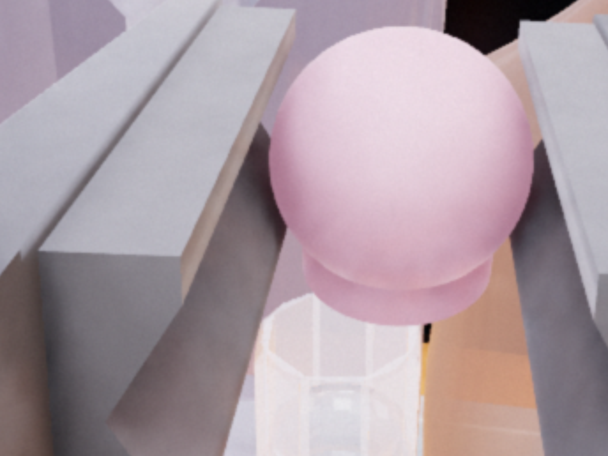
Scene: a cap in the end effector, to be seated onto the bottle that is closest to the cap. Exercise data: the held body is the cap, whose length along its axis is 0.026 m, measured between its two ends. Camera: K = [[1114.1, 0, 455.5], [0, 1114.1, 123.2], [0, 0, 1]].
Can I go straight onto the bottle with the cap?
Not yet. Tilt the cap's top 5 degrees away from the viewer, pivoting on its lower end. Move the cap 5.8 mm to the left and 2.9 mm away from the viewer. Then guide it straight on.

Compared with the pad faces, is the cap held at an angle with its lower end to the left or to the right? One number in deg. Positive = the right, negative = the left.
0
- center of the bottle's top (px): [340, 333]
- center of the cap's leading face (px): [397, 265]
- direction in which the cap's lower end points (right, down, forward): [-0.06, 0.86, 0.51]
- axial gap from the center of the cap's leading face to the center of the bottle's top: 10.7 mm
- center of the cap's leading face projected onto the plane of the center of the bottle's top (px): [393, 349]
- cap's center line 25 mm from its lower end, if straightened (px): [406, 37]
